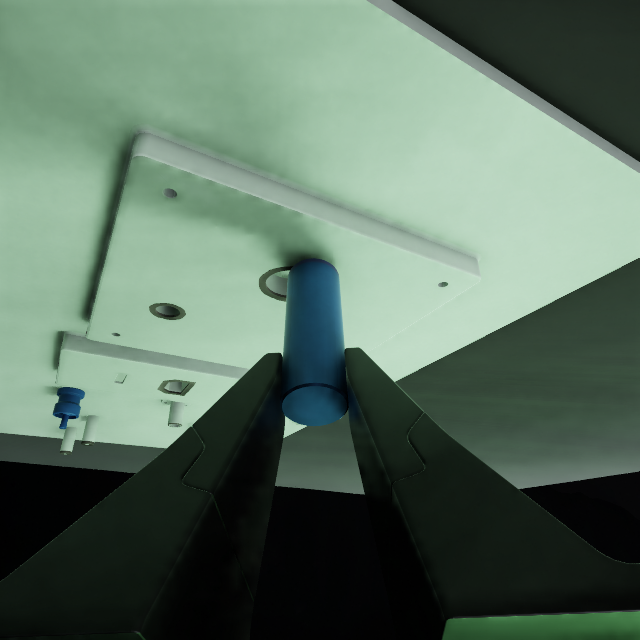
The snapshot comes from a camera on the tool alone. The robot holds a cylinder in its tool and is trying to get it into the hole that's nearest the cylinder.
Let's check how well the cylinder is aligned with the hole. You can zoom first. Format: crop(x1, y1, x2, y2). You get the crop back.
crop(100, 110, 440, 450)
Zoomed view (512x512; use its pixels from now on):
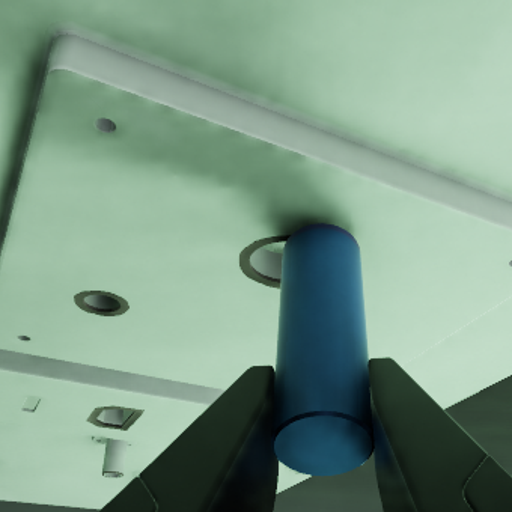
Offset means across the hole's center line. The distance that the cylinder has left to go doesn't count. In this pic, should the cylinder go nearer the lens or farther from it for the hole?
Farther
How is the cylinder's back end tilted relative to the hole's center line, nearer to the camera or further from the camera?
Nearer
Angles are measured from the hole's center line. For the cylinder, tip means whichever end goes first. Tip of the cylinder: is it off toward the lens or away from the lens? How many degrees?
Away from the lens, 20°
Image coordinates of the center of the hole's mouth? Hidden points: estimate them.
(288, 263)
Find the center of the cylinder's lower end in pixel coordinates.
(321, 254)
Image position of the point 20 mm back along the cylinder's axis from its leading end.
(322, 319)
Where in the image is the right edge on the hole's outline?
(327, 263)
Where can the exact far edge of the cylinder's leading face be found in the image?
(320, 284)
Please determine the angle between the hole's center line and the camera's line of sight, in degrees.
58
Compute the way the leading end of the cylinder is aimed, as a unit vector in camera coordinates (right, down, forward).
[-0.02, -0.67, 0.74]
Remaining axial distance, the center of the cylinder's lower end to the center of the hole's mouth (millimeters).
3.8 mm
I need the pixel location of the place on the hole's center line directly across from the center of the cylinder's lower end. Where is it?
(288, 278)
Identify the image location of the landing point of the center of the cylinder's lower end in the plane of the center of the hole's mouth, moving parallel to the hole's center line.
(321, 238)
